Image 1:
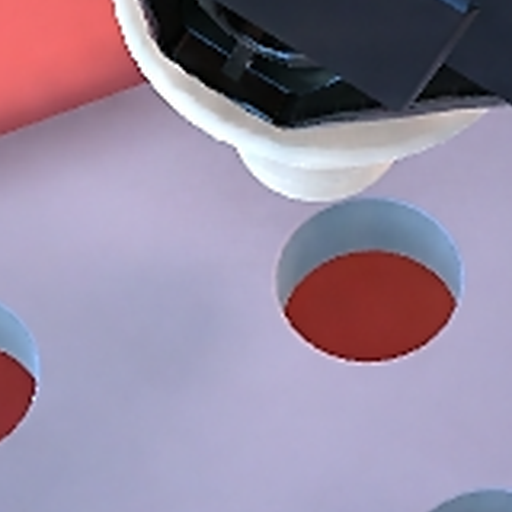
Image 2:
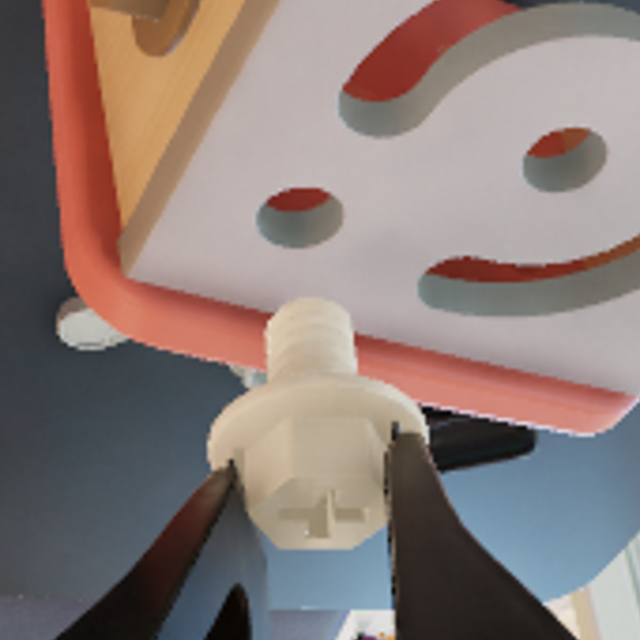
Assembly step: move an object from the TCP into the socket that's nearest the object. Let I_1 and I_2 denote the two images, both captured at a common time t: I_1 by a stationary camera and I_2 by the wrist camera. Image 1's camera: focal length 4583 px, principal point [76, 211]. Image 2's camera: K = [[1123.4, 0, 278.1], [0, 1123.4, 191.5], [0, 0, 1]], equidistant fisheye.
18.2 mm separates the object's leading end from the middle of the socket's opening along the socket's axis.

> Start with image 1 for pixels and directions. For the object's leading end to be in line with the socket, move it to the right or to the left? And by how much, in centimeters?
0.34 cm right

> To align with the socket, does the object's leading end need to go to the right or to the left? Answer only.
Right

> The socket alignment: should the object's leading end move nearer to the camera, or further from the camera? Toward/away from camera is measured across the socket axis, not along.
Nearer

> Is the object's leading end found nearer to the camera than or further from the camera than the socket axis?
Further

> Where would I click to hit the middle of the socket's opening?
[368, 279]

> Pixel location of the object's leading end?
[315, 138]

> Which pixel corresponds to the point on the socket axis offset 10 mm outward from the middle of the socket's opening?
[364, 221]

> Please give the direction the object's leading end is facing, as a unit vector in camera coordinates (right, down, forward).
[0.00, 0.46, 0.89]

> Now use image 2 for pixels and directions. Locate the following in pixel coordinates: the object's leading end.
[310, 319]

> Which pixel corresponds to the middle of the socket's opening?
[300, 219]

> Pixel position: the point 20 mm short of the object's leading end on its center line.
[317, 414]

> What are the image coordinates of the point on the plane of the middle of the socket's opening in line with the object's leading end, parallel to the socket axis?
[300, 238]

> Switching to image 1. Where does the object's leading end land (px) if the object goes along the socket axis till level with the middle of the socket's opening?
[324, 245]

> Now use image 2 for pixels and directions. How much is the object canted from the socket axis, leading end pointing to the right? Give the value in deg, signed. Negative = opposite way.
+2
